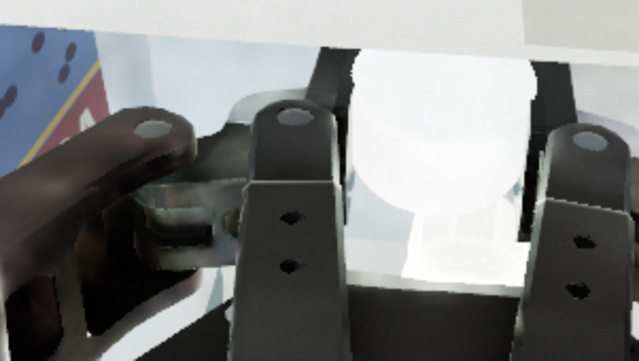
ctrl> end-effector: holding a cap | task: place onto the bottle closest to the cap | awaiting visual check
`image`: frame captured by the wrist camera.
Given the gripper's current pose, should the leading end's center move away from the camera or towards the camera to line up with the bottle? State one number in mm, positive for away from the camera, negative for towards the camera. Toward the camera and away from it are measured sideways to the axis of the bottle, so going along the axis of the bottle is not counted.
3.1

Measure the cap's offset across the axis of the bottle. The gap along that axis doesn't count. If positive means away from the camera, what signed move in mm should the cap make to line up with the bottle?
+3.1 mm

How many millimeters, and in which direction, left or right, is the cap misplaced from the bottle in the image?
8.4 mm, left

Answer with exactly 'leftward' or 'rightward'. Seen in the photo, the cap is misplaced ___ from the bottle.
leftward

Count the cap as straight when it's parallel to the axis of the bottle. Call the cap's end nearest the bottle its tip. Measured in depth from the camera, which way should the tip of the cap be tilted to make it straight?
Toward the camera
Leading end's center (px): (437, 146)
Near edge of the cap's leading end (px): (427, 215)
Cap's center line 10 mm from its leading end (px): (441, 106)
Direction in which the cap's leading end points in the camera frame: [-0.05, 0.65, 0.76]
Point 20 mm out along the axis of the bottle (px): (484, 156)
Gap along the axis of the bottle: 23.7 mm
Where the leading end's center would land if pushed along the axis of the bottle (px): (427, 241)
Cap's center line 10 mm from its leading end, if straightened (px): (442, 101)
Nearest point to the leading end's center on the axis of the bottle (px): (487, 141)
